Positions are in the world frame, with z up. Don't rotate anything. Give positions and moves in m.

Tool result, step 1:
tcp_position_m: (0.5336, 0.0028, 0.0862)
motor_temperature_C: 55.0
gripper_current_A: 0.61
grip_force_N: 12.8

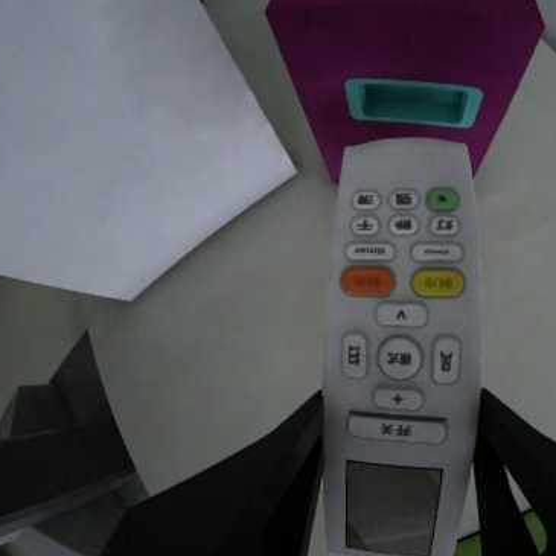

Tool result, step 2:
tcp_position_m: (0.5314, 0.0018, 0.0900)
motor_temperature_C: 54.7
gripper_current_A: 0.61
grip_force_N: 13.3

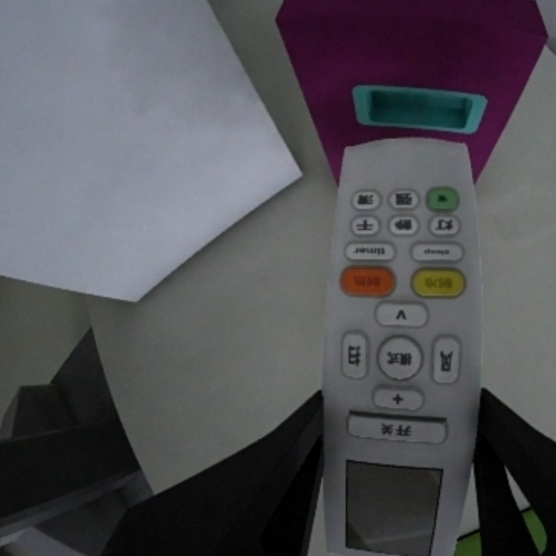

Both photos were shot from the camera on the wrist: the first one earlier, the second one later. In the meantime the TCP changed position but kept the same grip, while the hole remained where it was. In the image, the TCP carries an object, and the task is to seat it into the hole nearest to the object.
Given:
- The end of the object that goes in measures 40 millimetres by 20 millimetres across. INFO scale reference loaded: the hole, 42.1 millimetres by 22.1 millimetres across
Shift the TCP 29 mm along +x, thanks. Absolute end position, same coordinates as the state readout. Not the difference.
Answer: (0.5604, 0.0018, 0.0900)

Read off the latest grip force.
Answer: 13.3 N

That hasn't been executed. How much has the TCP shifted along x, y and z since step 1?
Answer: (-0.0022, -0.0010, 0.0038)
